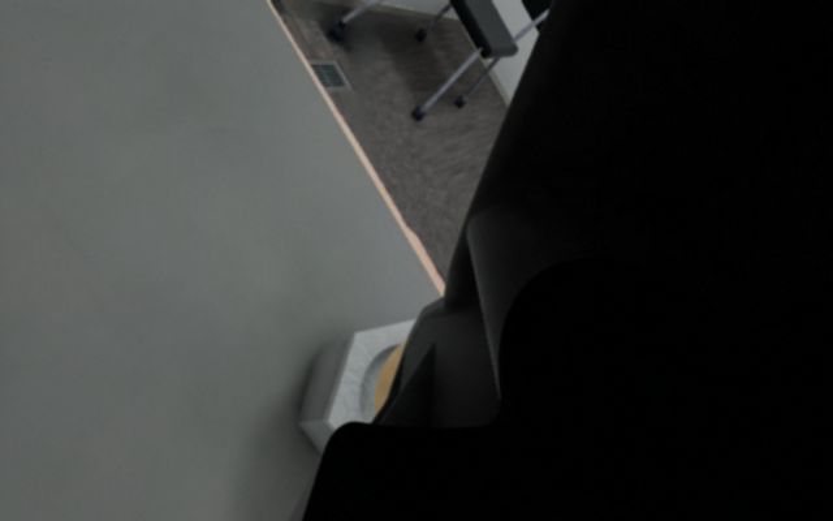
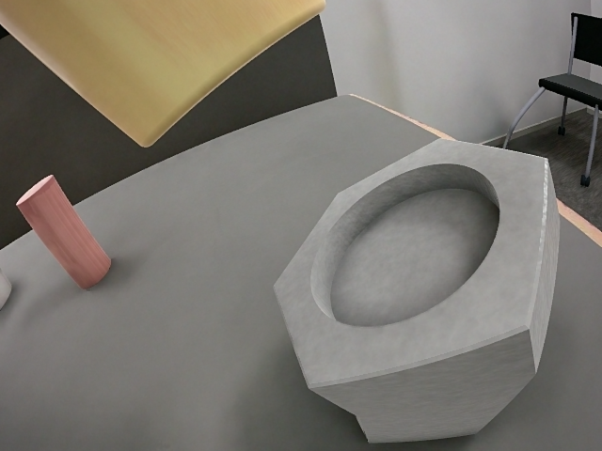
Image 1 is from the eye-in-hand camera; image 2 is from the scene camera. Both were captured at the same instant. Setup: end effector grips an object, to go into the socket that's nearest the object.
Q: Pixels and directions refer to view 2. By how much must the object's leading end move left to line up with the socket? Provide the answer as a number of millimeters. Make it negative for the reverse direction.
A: -8.2
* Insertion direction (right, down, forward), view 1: [-0.30, 0.34, 0.89]
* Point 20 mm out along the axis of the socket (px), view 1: (422, 395)
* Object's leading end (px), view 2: (233, 73)
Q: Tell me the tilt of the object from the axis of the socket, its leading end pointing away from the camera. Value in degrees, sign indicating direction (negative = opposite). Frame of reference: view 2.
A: 5
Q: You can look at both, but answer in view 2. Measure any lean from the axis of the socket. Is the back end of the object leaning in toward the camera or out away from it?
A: toward
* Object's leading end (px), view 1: (436, 398)
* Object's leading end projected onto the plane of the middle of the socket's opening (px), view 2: (371, 242)
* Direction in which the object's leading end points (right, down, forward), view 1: [-0.38, 0.28, 0.88]
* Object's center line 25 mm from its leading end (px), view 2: (173, 3)
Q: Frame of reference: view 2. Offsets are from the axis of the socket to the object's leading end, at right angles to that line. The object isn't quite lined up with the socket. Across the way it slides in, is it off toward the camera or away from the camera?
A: away
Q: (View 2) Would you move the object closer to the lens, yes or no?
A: Yes
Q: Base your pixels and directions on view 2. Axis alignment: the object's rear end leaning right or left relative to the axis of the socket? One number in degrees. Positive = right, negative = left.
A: 2
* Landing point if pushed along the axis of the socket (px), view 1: (398, 399)
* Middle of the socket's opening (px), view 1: (412, 395)
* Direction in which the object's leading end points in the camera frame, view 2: [0.57, 0.66, 0.49]
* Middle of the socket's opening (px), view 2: (396, 231)
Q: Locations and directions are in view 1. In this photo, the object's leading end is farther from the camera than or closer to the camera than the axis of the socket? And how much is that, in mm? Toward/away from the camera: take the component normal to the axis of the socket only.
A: Closer, 8.6 mm
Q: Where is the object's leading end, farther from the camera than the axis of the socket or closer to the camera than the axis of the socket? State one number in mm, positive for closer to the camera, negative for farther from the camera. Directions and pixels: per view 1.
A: 8.6
